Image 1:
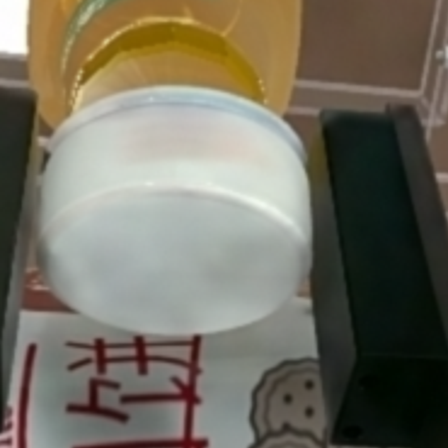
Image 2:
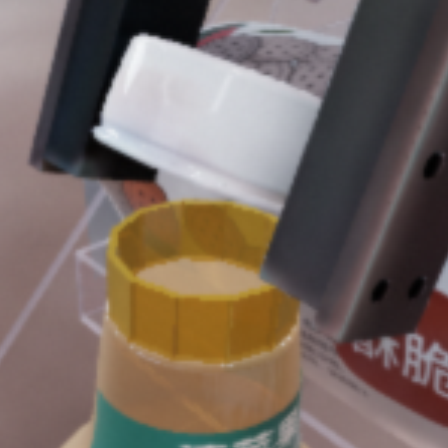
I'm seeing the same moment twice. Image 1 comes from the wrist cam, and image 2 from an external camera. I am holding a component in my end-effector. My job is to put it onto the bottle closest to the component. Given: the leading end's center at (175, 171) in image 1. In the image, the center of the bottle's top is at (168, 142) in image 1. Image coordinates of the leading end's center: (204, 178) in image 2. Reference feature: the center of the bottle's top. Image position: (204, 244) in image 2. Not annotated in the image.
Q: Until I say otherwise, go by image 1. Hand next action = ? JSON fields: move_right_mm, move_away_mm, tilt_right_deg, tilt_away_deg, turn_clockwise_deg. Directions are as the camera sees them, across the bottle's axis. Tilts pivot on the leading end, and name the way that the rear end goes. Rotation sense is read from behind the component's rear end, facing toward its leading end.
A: {"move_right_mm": -0.7, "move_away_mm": 0.1, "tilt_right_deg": 3, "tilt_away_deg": -30, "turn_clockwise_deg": 0}
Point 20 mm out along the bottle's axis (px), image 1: (171, 194)
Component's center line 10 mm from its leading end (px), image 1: (174, 228)
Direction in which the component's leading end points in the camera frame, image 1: [0.01, -0.76, 0.65]
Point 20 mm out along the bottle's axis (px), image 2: (211, 135)
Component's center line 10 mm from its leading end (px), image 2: (230, 120)
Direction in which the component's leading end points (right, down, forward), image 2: [-0.36, 0.90, 0.26]
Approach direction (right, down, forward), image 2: [0.06, 0.83, 0.56]
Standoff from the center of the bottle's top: 0.0123 m
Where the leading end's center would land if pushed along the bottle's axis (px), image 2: (200, 243)
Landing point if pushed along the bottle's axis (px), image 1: (173, 141)
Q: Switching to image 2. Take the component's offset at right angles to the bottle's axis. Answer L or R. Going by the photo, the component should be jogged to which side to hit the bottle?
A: R
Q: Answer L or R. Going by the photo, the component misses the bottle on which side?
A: L
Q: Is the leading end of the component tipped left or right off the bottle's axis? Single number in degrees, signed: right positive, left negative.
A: -20
